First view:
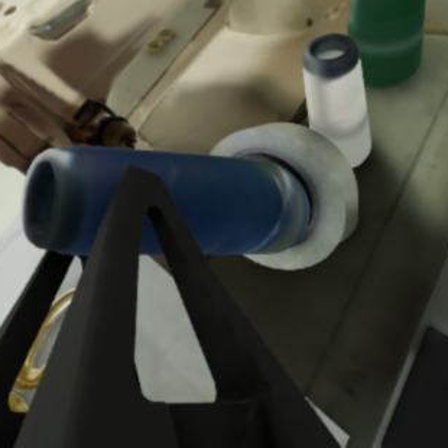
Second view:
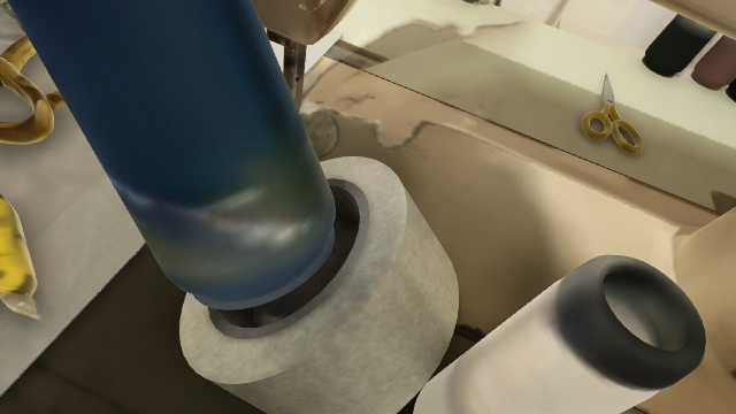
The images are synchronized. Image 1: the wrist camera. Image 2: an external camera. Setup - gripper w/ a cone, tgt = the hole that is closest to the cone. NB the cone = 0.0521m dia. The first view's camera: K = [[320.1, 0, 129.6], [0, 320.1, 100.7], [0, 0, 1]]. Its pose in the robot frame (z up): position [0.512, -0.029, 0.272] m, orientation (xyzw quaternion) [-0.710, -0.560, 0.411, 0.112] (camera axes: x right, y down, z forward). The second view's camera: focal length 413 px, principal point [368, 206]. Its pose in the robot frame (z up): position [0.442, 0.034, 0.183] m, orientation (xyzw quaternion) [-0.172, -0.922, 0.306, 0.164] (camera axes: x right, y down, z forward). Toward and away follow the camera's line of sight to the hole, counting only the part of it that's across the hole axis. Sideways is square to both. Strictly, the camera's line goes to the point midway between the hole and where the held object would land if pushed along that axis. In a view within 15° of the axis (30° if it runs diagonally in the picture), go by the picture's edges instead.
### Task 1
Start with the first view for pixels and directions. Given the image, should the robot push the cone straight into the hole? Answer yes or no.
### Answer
No. Swing the cone's back end 10 deg to the right and 14 deg toward the bottom of the picture, pivoting on its leading end. Shift the cone 6.6 mm to the left. Then push it straight in.
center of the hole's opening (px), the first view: [262, 197]
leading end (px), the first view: [269, 204]
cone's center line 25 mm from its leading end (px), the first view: [246, 204]
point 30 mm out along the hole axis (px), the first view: [243, 211]
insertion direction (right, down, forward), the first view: [0.68, -0.04, 0.74]
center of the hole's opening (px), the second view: [285, 248]
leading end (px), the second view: [263, 252]
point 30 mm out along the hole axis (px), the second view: [222, 187]
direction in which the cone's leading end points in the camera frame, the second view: [0.23, 0.81, 0.54]
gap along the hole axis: 7.3 mm
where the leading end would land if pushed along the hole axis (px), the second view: [277, 265]
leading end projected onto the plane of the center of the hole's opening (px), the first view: [273, 201]
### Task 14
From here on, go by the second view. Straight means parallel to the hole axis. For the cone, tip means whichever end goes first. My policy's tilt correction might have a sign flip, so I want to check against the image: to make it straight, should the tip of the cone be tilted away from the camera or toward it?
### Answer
The tip should be tilted toward the camera.
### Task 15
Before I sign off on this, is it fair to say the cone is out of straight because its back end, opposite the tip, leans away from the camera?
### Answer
No
